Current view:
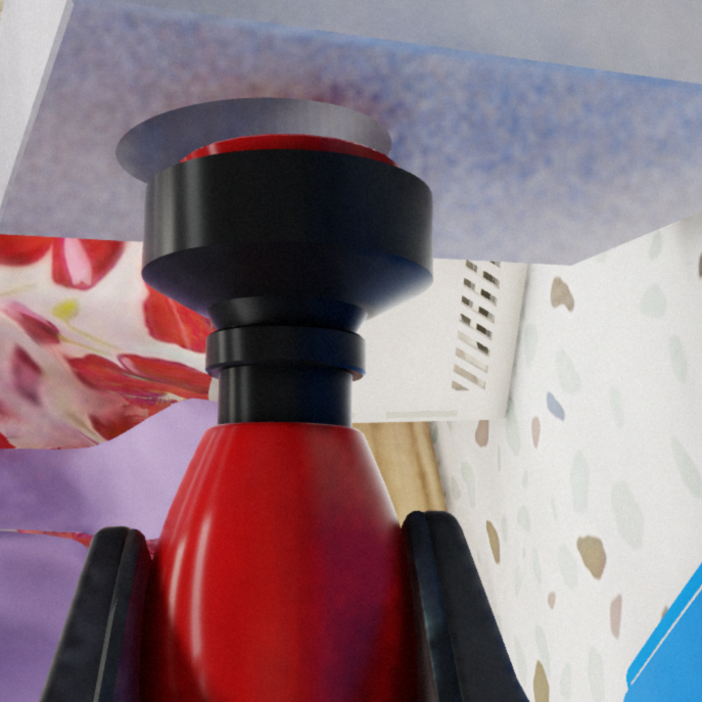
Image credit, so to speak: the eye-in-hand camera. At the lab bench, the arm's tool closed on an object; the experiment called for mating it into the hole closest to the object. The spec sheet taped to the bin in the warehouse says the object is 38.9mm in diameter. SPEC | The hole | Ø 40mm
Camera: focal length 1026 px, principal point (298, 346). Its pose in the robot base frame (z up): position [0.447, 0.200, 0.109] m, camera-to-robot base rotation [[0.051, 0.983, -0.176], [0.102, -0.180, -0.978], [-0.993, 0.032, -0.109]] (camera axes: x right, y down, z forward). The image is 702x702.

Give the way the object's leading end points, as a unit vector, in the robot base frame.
[-1.00, 0.00, -0.07]

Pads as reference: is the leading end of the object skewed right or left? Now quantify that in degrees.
Right, 2°

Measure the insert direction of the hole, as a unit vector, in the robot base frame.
[-1.00, 0.00, 0.00]

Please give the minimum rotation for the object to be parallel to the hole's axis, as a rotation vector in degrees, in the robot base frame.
[0, 4, 0]

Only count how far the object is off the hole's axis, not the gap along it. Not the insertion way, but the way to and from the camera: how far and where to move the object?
8.4 mm farther from the camera

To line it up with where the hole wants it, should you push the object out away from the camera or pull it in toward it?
Push out

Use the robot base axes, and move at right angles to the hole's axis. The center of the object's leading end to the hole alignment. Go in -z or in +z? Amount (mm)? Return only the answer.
+z, 4.0 mm

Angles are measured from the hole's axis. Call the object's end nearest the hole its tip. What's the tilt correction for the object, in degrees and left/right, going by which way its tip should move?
4° left

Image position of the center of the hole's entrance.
(254, 154)

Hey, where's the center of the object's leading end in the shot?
(289, 175)

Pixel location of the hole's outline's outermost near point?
(249, 97)

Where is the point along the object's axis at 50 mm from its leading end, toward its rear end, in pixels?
(282, 546)

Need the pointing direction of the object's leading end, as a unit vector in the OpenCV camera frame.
[0.02, -0.98, 0.18]

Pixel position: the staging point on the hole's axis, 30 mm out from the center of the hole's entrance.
(263, 356)

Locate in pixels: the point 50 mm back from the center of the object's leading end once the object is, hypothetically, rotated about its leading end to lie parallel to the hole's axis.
(308, 546)

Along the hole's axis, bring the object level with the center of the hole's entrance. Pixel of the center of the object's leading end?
(287, 131)

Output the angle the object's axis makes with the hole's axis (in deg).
4°
